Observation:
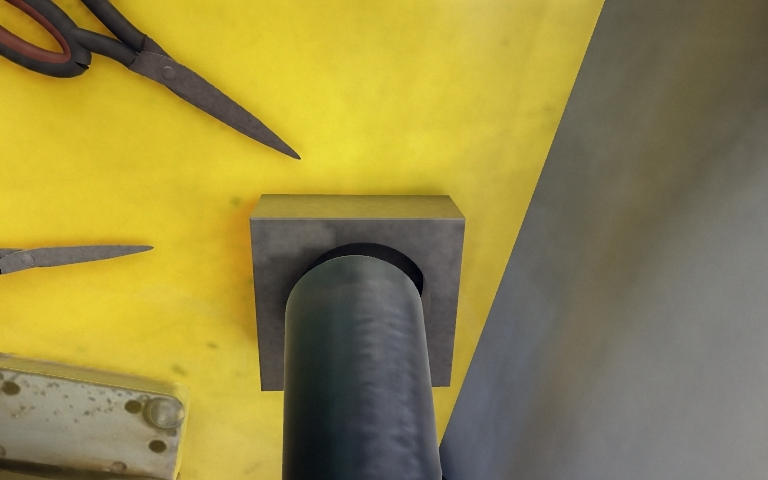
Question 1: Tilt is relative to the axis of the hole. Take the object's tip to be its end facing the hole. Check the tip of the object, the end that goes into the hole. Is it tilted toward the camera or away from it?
Toward the camera

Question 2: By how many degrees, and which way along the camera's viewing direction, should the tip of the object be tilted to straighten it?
5° away from the camera

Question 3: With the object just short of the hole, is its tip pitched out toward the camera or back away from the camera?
Out toward the camera

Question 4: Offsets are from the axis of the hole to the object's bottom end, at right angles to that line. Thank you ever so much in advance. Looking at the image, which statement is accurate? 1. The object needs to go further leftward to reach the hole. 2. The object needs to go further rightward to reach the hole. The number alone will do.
2
